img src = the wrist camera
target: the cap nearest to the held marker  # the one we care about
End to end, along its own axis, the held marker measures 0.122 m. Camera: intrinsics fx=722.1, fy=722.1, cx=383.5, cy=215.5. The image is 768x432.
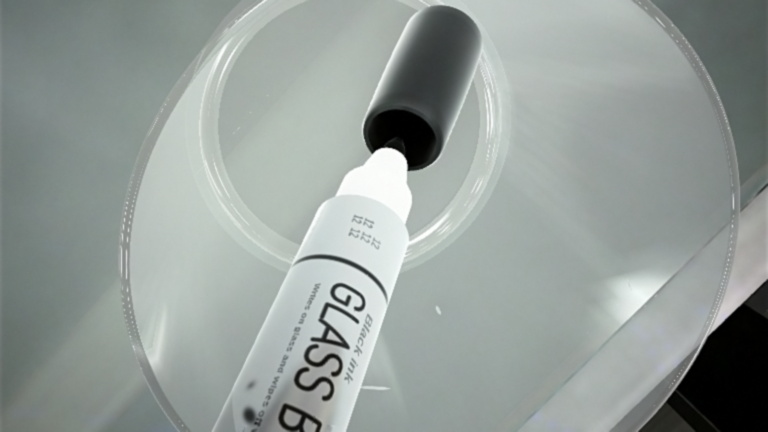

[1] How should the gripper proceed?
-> It's lined up and straight, so push it straight in.
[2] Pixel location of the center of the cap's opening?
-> (401, 139)
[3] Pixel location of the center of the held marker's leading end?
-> (398, 140)
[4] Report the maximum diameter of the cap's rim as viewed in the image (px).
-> 71 px
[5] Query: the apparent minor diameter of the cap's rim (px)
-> 55 px
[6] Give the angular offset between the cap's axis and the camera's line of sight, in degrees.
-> 40°
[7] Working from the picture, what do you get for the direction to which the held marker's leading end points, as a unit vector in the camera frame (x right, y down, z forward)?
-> [0.26, -0.68, 0.69]
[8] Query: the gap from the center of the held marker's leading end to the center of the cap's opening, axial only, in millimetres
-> 2.8 mm
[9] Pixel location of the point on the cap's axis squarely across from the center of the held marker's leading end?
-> (398, 147)
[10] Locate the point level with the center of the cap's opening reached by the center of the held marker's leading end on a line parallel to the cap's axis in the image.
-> (402, 131)
